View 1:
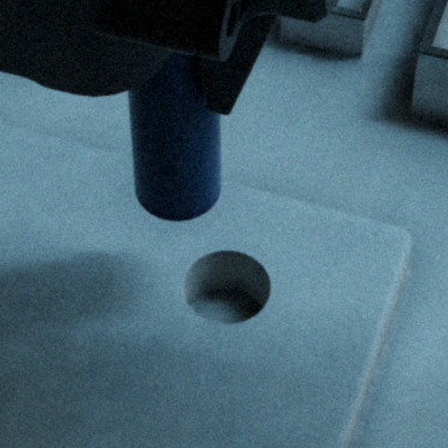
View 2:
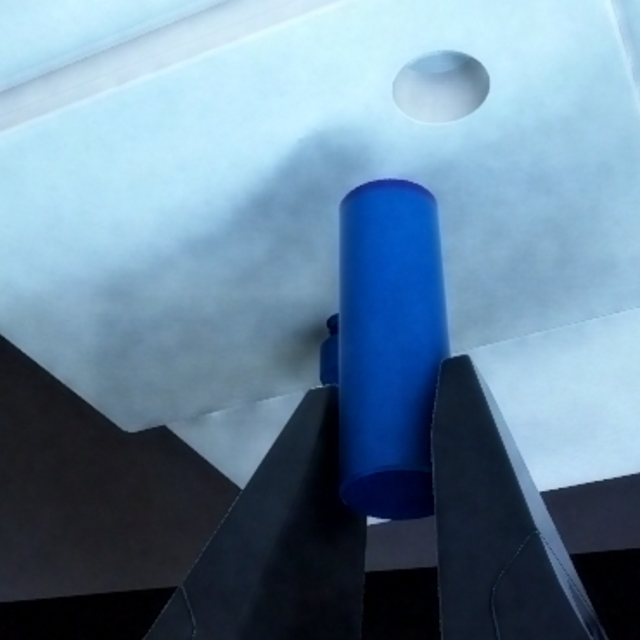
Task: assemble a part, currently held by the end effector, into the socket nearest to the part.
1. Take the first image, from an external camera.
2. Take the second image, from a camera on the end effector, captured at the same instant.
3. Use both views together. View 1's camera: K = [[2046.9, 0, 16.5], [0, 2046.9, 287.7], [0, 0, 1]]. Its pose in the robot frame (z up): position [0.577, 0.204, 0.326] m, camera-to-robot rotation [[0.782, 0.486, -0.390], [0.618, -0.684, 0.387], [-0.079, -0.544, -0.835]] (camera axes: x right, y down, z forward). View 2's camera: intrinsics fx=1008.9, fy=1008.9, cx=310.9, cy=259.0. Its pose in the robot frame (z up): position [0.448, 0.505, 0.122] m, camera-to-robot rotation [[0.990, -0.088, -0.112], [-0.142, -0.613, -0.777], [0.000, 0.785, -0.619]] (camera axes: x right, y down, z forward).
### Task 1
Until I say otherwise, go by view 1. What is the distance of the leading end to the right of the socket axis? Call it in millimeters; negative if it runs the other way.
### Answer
-9

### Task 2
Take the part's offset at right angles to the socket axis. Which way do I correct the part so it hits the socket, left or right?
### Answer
right

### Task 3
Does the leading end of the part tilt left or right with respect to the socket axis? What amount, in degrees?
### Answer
Right, 0.6°

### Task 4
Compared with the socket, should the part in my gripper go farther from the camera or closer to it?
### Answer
It should go closer to the camera.

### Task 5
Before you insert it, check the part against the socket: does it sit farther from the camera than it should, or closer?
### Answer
Farther
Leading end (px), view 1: x=178, y=187
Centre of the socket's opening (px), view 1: x=226, y=286
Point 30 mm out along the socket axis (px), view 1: x=227, y=196
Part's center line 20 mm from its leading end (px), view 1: x=175, y=120
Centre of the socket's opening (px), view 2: x=440, y=89
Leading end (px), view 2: x=388, y=210
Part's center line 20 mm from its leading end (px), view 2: x=392, y=312
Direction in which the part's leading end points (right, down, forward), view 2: [0.01, -0.79, 0.62]
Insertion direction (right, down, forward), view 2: [0.00, -0.79, 0.62]
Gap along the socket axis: 26 mm
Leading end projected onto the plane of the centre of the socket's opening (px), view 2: x=381, y=99
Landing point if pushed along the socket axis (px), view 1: x=179, y=264
